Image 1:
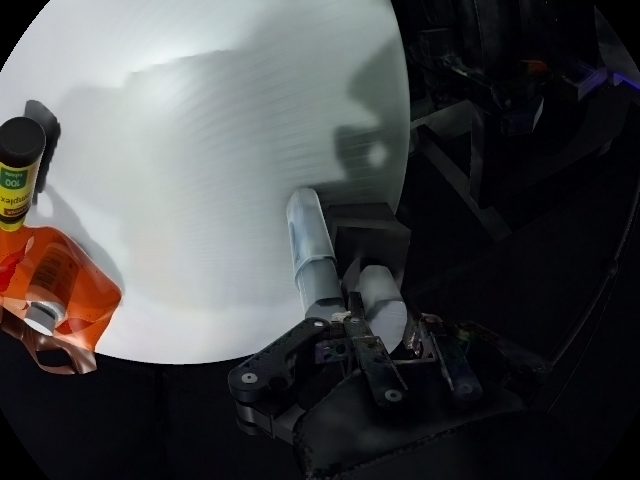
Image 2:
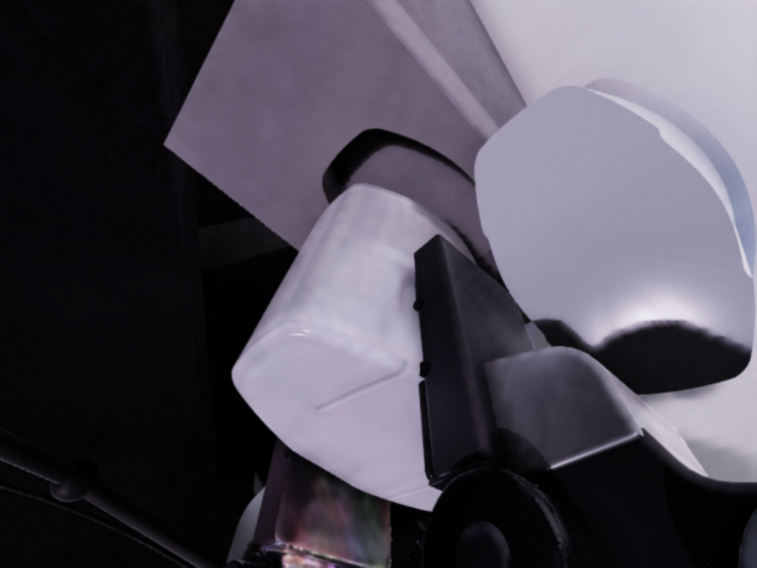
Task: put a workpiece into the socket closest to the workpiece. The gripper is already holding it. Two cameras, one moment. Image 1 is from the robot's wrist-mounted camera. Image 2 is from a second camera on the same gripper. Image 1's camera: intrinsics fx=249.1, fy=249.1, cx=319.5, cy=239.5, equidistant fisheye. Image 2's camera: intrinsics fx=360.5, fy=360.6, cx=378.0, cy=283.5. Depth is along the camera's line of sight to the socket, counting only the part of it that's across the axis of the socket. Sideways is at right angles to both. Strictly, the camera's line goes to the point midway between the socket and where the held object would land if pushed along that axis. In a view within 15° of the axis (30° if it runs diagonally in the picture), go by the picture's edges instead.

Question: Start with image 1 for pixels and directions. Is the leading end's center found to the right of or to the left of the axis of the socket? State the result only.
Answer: Right
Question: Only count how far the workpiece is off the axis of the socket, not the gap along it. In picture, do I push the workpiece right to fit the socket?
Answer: No
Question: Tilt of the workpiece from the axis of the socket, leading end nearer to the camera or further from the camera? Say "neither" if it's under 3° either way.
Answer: neither
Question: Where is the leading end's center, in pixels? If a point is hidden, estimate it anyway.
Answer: [372, 293]
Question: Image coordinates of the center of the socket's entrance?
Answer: [363, 287]
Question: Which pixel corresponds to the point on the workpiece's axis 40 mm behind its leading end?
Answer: [381, 325]
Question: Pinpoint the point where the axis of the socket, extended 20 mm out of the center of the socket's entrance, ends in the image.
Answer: [368, 300]
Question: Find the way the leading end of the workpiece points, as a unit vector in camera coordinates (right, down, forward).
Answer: [0.03, -0.32, 0.95]
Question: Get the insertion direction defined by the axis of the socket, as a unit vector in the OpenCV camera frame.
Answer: [-0.03, -0.29, 0.96]
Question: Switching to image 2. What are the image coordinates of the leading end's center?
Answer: [404, 267]
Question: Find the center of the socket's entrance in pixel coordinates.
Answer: [414, 224]
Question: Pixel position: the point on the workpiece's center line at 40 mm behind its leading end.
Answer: [383, 406]
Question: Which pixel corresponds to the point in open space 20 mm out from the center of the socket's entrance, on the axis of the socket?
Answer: [407, 269]
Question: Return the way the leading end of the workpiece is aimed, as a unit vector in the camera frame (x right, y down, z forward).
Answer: [0.14, -0.58, 0.80]
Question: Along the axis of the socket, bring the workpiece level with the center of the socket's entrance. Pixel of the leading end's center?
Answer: [409, 238]
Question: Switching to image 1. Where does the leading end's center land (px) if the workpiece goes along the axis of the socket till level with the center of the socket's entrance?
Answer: [368, 285]
